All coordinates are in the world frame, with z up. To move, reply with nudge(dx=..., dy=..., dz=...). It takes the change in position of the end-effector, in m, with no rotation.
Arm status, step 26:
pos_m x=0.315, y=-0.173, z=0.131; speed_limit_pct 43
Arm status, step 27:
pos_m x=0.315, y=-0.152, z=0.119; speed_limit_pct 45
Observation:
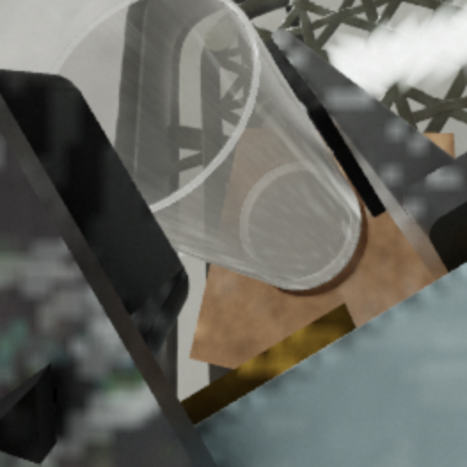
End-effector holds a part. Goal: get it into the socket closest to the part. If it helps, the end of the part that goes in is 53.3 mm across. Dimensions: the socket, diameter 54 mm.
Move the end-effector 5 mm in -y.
nudge(dx=0.000, dy=-0.005, dz=0.000)
